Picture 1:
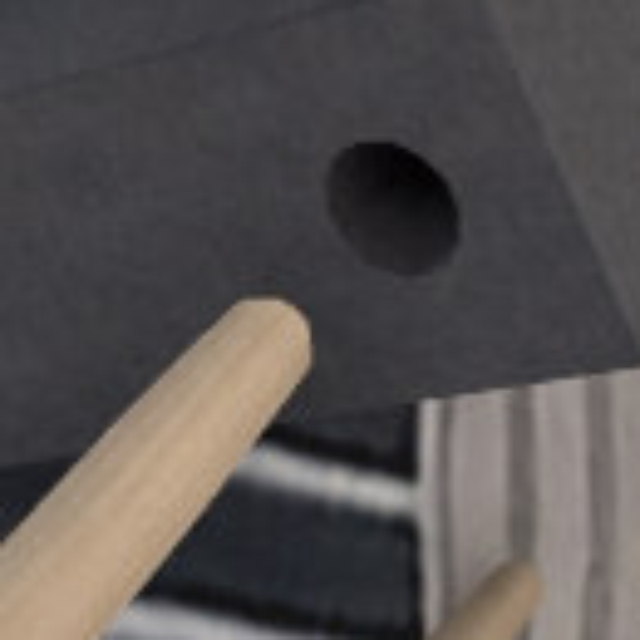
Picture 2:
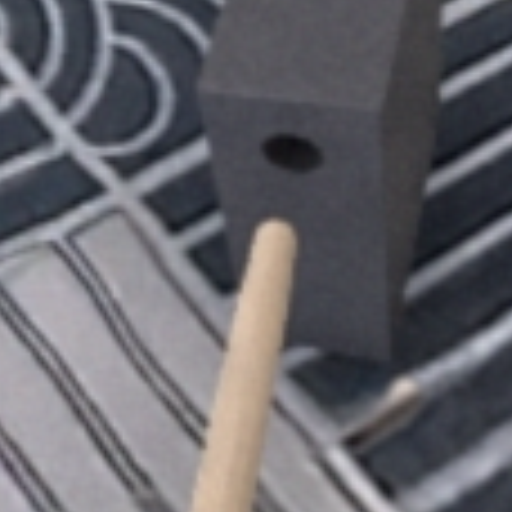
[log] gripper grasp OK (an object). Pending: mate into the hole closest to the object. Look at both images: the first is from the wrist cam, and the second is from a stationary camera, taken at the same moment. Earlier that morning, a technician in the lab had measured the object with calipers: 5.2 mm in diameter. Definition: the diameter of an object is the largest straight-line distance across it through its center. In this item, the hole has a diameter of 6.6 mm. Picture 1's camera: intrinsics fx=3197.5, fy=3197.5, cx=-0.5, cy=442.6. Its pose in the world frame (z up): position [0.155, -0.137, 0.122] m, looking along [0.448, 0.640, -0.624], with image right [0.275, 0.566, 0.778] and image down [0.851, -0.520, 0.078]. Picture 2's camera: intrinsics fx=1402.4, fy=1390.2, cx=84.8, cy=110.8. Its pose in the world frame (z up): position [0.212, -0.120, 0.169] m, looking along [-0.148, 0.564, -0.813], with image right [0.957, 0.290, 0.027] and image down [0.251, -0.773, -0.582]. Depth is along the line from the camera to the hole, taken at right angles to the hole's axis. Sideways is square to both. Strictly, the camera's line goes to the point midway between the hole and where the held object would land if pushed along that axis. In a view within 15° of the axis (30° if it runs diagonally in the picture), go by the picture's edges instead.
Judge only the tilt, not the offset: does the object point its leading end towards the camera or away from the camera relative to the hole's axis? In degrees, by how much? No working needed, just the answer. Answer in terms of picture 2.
Away, 2°

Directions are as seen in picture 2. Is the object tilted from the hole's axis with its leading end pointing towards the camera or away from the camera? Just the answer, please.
Away

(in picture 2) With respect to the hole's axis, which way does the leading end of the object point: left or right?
Left

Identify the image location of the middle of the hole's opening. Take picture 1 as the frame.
(391, 208)

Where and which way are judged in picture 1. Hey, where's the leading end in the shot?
(279, 327)

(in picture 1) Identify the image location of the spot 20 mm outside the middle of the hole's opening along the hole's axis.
(139, 454)

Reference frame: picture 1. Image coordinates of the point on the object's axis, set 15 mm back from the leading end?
(95, 540)

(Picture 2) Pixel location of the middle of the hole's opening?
(292, 153)

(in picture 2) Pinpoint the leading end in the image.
(278, 228)

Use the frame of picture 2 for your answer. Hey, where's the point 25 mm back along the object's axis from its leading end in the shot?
(232, 454)

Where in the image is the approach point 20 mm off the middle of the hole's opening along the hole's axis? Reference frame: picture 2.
(249, 317)

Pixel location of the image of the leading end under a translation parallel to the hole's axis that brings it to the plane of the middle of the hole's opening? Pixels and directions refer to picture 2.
(297, 156)

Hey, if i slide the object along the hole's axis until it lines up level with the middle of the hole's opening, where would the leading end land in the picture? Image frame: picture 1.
(390, 219)

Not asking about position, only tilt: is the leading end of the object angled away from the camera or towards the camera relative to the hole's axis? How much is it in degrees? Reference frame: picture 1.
0°
